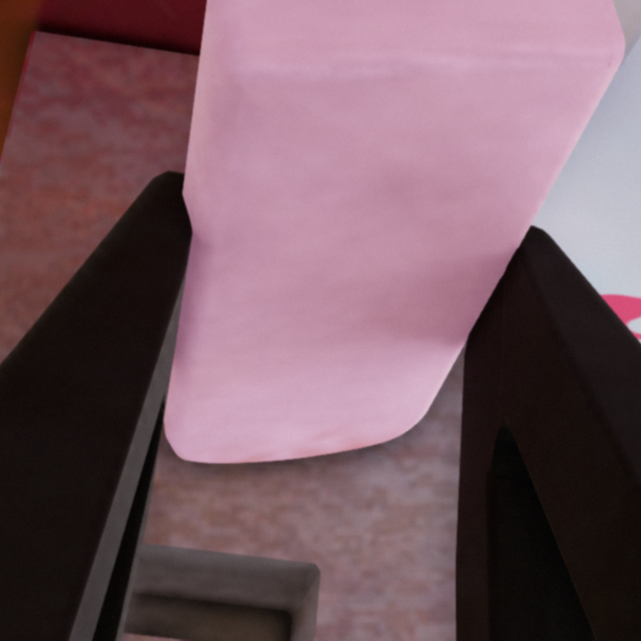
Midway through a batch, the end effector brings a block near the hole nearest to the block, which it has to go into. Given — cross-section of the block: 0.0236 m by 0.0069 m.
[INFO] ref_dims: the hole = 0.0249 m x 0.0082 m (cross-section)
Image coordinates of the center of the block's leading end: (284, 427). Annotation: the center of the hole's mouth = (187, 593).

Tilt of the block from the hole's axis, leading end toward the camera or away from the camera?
toward
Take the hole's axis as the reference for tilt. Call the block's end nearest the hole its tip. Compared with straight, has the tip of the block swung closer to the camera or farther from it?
closer
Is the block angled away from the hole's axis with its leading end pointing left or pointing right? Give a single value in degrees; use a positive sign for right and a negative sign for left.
+1
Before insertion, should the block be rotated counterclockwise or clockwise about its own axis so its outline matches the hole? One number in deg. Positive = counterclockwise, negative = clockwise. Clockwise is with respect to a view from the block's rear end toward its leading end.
-14
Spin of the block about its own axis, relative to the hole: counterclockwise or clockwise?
counterclockwise
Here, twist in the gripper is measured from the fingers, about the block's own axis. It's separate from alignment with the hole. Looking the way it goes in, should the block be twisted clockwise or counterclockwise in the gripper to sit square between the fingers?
It should be twisted clockwise in the gripper.
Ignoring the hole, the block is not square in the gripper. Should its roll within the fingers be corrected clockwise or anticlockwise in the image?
Clockwise
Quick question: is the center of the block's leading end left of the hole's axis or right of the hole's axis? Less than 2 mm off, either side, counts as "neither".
right
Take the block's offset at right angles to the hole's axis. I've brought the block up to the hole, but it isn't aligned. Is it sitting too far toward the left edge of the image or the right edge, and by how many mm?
The right edge, 3.3 mm
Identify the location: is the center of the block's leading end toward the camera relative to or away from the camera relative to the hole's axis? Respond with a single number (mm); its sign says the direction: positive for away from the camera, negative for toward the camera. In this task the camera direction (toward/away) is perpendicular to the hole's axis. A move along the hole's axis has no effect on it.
+14.1
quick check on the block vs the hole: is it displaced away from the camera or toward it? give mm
away from the camera, 14.1 mm
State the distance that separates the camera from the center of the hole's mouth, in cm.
14.5 cm
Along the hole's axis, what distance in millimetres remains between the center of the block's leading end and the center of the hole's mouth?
Hard to tell when looking along the axis: probably 3 to 18 mm. A side view would settle it.
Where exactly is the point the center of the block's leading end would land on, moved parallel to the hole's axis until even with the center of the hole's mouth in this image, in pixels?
(269, 465)
